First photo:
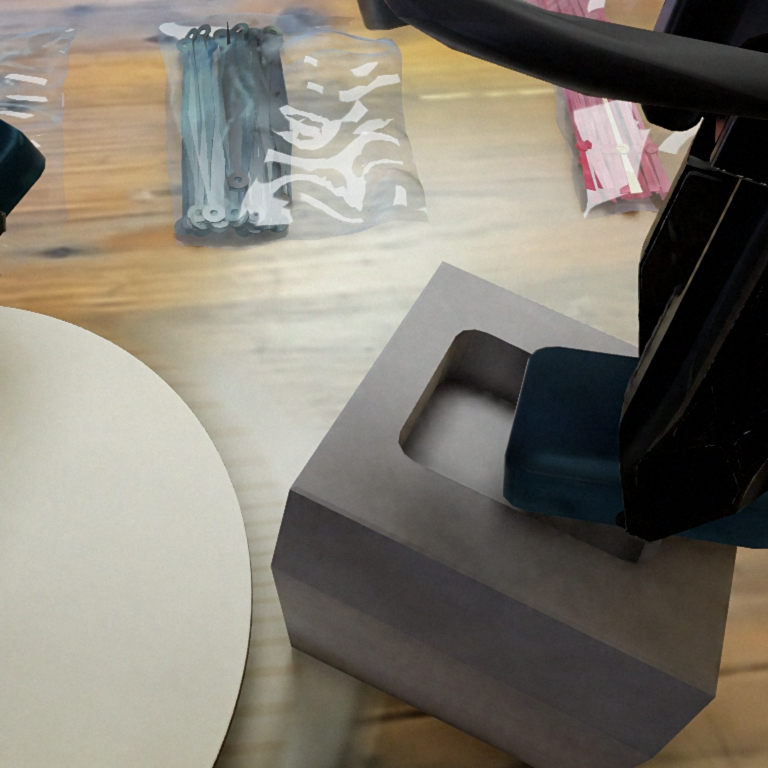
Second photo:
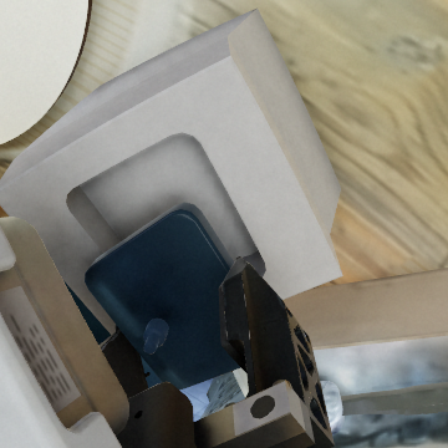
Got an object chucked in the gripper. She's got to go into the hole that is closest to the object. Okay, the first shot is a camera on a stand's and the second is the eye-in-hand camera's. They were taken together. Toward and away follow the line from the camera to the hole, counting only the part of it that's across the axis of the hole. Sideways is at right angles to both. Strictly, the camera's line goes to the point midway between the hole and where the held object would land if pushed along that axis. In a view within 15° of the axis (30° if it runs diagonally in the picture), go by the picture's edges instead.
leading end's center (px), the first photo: (651, 457)
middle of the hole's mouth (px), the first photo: (555, 438)
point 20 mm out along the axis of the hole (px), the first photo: (587, 379)
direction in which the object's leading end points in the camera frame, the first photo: [0.02, 0.80, 0.60]
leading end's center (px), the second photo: (185, 299)
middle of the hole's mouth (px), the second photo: (171, 235)
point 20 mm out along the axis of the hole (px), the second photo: (168, 269)
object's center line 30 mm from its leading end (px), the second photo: (171, 339)
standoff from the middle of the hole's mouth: 11.5 mm
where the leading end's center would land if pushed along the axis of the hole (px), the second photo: (186, 279)
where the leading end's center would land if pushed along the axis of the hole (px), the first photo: (630, 489)
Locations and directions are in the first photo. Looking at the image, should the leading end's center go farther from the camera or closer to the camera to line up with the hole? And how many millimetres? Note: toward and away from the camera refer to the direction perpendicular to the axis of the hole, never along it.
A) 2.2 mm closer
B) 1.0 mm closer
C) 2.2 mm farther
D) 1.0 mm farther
C
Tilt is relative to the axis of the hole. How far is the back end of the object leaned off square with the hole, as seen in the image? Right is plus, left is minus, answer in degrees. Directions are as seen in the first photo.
-16°
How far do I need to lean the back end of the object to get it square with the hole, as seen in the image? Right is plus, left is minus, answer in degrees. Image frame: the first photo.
16°
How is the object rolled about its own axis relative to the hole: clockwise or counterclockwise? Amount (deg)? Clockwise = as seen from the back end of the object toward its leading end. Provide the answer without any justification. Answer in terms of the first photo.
counterclockwise, 7°
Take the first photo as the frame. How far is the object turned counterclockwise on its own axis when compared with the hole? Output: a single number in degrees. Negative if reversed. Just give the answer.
7
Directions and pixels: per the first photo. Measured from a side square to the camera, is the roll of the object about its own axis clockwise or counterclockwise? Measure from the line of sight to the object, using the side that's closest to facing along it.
counterclockwise
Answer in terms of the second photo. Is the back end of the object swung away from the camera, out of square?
No
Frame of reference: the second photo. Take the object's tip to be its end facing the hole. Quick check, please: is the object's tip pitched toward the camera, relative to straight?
No
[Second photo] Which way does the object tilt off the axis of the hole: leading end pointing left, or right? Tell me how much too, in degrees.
right, 7°
